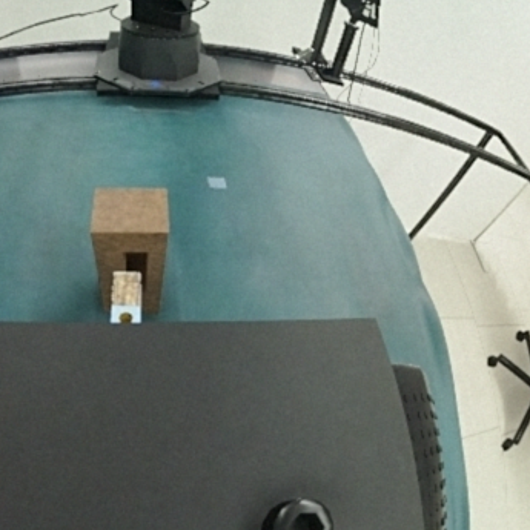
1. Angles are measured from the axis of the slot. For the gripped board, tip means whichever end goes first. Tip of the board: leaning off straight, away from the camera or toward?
Away
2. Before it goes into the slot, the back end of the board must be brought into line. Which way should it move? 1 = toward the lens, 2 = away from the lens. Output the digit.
2
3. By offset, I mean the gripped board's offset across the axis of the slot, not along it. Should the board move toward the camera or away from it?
away
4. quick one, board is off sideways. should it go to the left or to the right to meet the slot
to the right
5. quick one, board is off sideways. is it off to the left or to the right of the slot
to the left
